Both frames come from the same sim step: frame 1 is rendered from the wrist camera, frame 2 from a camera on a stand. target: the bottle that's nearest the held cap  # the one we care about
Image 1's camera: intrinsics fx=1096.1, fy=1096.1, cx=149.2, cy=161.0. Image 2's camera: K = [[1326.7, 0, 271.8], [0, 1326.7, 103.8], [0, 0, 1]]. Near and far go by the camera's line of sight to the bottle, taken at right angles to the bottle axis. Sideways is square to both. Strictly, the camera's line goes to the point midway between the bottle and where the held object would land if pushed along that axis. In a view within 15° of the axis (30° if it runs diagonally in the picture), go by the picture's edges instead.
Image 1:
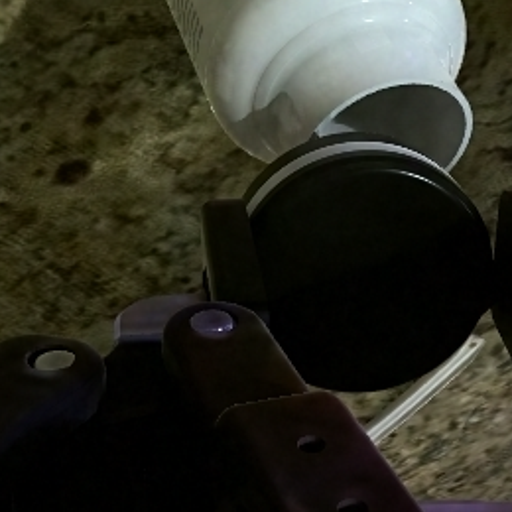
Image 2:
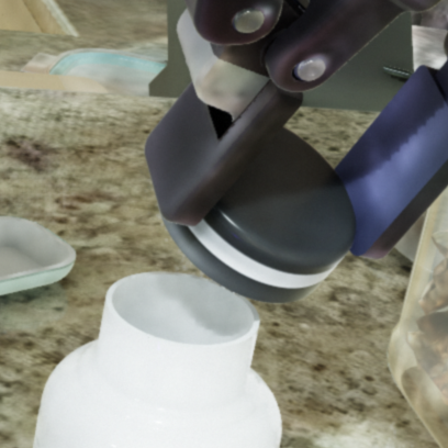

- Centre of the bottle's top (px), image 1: [386, 149]
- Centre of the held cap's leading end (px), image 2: [241, 225]
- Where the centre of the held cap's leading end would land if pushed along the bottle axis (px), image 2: [227, 293]
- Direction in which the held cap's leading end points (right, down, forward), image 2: [-0.51, 0.67, 0.53]
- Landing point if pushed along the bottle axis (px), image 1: [316, 180]
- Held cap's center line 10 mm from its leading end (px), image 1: [360, 272]
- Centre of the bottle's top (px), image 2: [183, 307]

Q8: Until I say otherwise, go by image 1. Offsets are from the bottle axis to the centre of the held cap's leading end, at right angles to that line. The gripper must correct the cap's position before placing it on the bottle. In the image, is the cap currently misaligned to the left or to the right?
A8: To the left

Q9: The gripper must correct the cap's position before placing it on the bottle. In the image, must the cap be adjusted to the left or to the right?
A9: To the right
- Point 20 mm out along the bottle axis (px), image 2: [200, 218]
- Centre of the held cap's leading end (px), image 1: [348, 246]
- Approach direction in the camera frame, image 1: [-0.23, -0.67, 0.70]

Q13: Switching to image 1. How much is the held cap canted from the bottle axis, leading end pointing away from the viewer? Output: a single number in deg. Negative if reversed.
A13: 27

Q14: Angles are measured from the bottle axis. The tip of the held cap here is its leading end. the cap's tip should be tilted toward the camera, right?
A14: yes
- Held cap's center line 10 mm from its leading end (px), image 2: [266, 194]

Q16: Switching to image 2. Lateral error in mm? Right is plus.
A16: 8.4 mm

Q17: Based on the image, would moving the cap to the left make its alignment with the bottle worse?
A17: No

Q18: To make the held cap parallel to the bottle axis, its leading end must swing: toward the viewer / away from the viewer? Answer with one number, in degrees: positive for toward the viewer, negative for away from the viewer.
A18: 18

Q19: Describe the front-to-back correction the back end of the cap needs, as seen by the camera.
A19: Leaning away from the camera
